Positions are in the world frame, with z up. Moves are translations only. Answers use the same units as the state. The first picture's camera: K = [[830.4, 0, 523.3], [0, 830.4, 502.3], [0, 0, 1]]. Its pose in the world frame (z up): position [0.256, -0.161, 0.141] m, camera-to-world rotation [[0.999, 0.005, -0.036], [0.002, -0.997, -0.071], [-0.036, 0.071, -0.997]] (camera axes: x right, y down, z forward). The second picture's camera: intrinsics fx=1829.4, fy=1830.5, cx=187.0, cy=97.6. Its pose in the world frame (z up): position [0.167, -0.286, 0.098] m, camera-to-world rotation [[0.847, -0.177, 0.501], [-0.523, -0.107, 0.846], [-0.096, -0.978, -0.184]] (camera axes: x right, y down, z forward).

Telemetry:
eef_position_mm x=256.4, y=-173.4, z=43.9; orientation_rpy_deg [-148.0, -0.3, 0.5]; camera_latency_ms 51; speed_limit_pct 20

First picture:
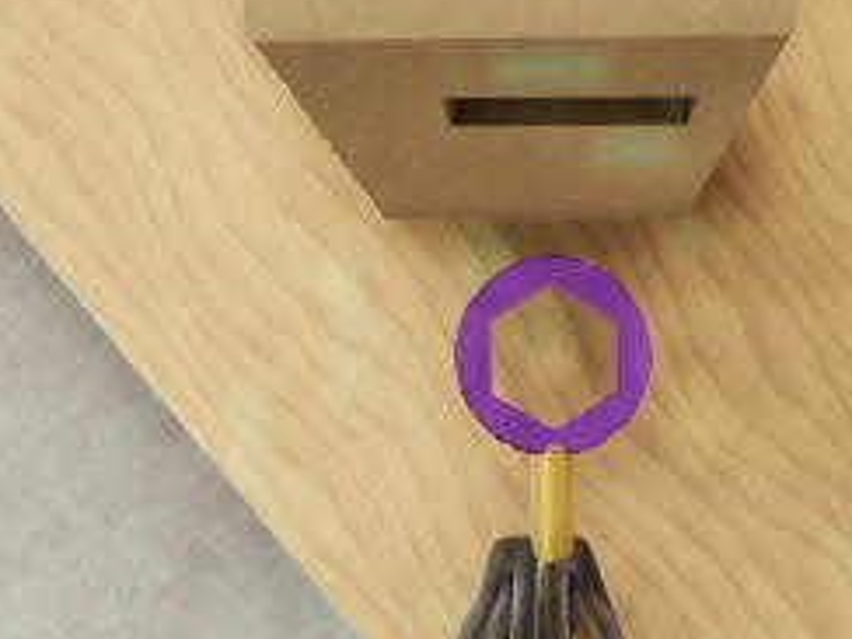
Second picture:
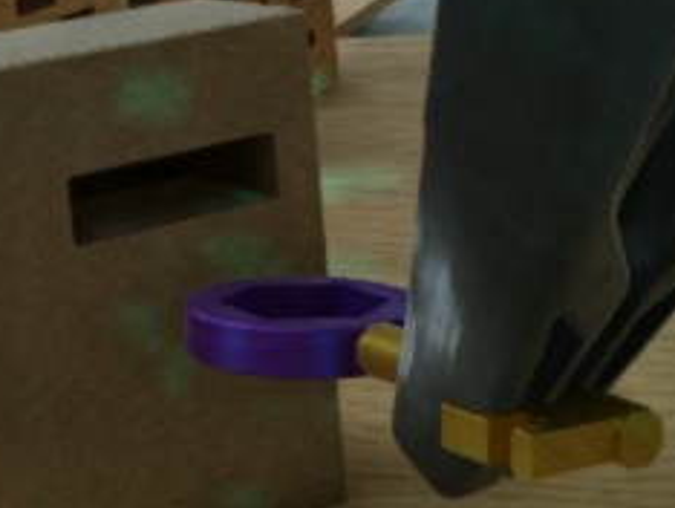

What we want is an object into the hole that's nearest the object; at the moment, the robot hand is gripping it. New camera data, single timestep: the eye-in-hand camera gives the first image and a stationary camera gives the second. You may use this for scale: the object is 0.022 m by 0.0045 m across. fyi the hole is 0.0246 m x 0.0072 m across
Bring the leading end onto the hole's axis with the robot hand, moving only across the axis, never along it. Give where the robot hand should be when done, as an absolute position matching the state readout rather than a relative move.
x=258.0, y=-173.4, z=53.1
